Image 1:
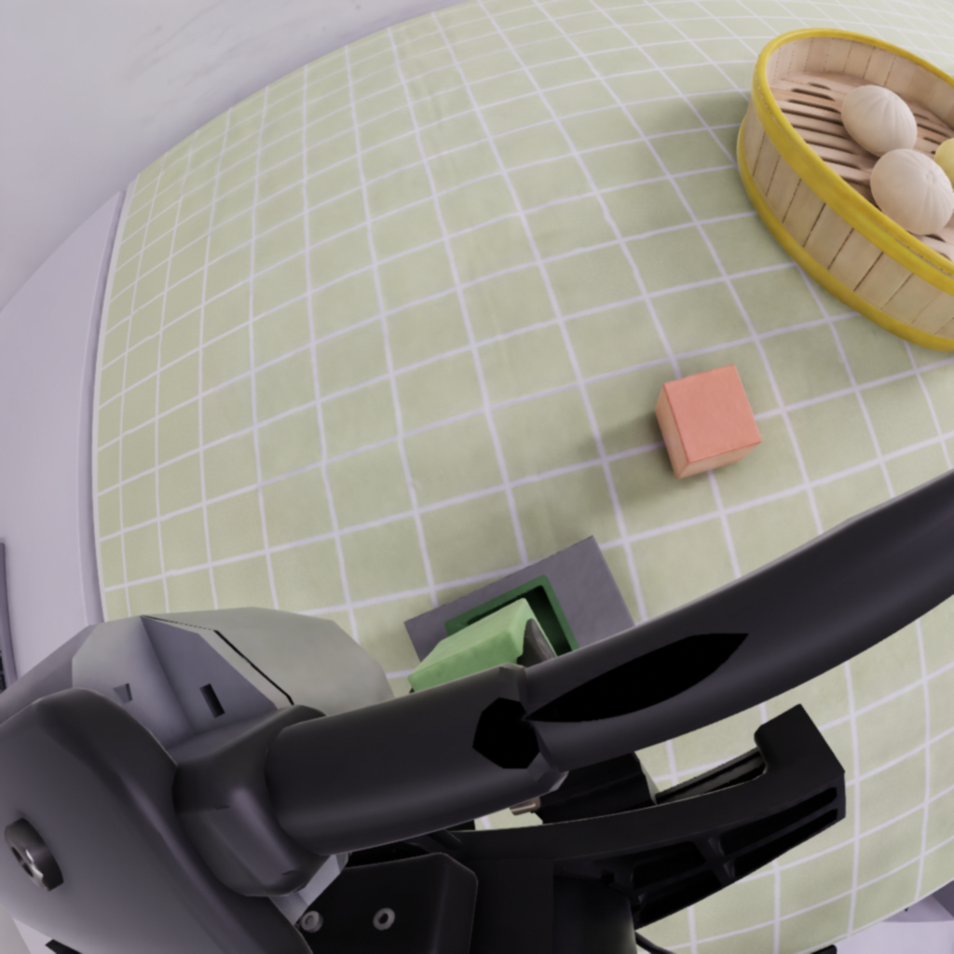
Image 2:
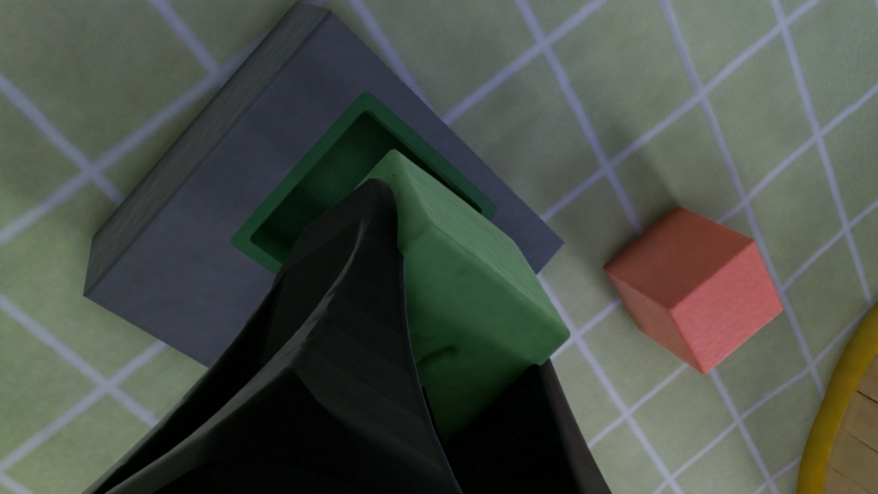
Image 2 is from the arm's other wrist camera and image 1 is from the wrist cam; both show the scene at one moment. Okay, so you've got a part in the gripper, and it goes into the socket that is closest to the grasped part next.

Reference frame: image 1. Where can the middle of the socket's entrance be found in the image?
(515, 651)
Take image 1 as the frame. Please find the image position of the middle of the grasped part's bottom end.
(503, 661)
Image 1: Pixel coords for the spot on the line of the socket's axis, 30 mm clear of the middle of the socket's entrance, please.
(500, 665)
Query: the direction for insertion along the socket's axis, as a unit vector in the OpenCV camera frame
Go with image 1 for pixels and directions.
[0.25, 0.18, 0.95]
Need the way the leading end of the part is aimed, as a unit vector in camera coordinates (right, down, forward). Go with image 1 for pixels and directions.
[0.23, 0.02, 0.97]
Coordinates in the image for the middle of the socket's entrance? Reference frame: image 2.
(372, 224)
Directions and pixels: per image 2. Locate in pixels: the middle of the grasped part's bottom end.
(401, 257)
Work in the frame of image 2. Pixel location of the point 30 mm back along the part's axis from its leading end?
(433, 336)
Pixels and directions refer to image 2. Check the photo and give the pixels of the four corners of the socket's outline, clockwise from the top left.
(367, 101), (484, 210), (377, 332), (248, 239)
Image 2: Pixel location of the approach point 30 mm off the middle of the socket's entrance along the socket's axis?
(416, 273)
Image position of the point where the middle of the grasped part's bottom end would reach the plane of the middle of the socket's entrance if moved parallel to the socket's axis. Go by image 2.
(371, 223)
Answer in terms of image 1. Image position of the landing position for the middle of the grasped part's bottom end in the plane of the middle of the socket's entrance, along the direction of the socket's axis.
(514, 651)
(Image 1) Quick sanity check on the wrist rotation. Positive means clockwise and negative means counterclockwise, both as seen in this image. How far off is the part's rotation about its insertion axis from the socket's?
-2.8°
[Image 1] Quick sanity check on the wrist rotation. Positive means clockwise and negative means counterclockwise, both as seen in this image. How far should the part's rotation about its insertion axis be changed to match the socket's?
2.8°
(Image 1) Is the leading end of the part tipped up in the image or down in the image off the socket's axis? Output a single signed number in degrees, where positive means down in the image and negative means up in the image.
-9.4
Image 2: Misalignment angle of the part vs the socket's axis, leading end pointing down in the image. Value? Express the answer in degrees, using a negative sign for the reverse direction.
-4.2
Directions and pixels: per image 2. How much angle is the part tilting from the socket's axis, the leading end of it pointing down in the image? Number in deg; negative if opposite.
-4.2
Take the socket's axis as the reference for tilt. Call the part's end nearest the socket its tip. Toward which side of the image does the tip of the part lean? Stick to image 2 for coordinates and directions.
Right
